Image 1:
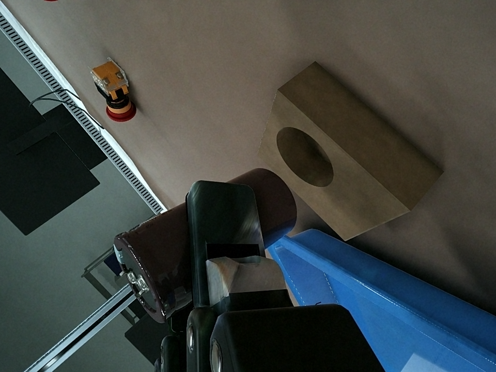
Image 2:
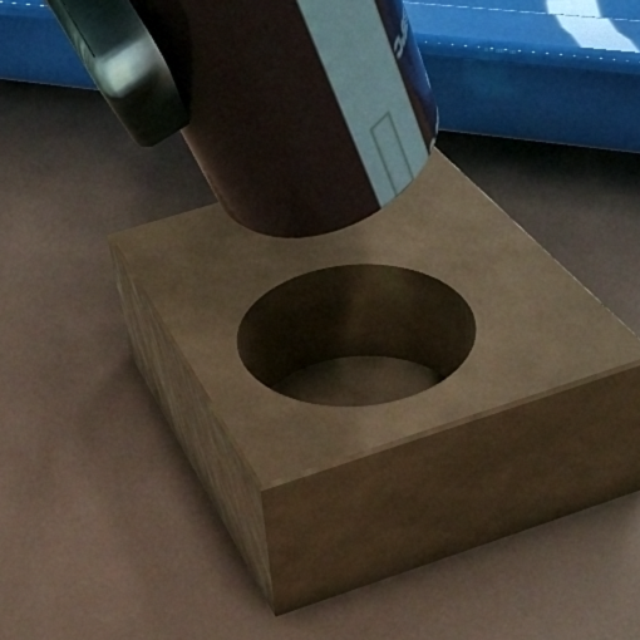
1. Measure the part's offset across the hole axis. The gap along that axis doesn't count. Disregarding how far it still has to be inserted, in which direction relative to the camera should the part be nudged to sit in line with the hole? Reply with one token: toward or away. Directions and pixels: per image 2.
toward
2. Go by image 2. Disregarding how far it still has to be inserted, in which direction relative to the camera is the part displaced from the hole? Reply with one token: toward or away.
away
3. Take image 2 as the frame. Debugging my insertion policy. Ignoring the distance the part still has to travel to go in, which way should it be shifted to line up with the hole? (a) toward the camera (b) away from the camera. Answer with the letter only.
a
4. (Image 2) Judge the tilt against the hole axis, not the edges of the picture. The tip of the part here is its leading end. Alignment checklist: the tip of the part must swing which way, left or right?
left
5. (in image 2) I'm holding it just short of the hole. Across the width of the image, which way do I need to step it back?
To the right.
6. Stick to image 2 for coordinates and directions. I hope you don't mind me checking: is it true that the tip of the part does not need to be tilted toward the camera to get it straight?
No
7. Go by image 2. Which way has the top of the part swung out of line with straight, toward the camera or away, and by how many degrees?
Toward the camera, 14°
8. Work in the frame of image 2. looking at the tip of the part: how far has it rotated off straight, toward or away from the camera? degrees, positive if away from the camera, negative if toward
+14°
